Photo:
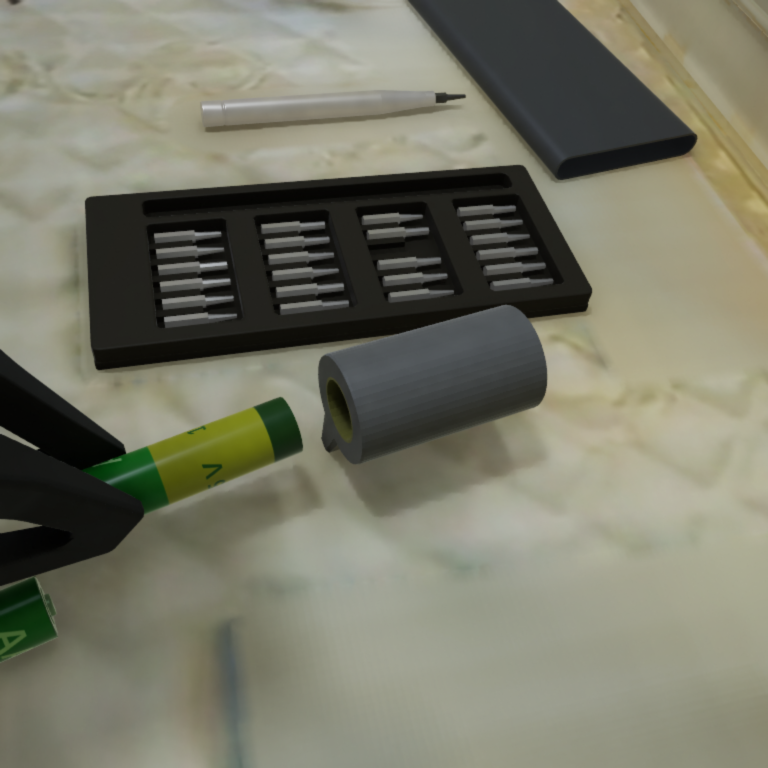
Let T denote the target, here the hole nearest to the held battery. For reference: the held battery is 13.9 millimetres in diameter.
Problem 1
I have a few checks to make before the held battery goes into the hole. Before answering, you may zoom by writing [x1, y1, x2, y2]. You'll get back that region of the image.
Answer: [40, 210, 390, 560]
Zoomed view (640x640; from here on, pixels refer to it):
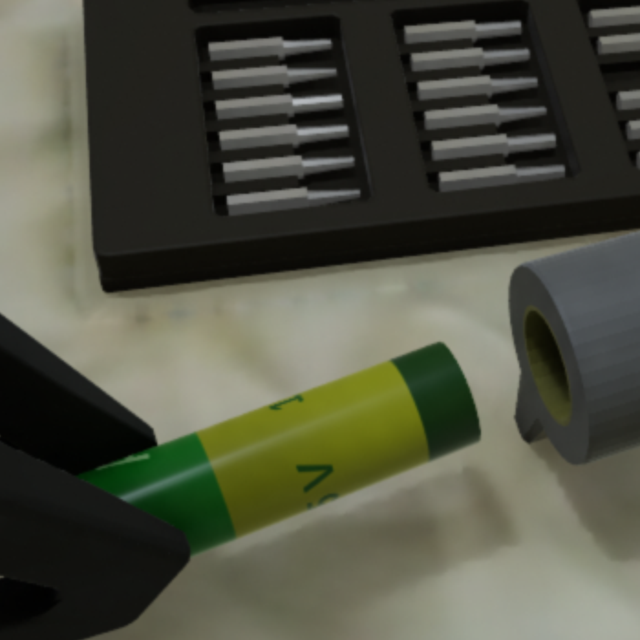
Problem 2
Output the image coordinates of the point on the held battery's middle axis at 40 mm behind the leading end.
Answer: [152, 510]
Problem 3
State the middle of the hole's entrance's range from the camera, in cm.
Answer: 19.6 cm
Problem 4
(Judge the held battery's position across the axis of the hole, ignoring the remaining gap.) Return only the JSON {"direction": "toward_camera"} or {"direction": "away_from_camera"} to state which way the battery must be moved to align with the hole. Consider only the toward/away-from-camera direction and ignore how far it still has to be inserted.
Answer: {"direction": "toward_camera"}
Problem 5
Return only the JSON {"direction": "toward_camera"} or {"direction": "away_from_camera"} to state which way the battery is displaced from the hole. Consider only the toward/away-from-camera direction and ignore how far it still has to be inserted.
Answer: {"direction": "away_from_camera"}
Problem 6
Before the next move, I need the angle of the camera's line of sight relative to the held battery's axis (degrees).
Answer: 77 deg
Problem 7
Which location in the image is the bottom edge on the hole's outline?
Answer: [563, 421]
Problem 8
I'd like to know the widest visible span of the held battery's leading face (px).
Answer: 109 px
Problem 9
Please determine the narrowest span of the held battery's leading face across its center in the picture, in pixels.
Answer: 25 px
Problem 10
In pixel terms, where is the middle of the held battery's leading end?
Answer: [460, 391]
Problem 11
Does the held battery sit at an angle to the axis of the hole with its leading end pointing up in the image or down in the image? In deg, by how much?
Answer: up, 4 deg
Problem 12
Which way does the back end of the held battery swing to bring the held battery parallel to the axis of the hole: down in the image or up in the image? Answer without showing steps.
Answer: up
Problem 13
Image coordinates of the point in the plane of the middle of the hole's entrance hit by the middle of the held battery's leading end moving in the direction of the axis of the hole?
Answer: [542, 367]
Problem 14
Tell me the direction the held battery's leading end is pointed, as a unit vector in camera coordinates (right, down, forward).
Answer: [0.88, -0.34, 0.34]
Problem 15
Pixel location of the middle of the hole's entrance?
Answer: [547, 365]
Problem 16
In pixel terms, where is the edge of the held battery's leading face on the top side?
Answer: [441, 340]
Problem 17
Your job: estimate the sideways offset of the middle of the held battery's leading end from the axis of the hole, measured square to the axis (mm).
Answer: 2.3 mm
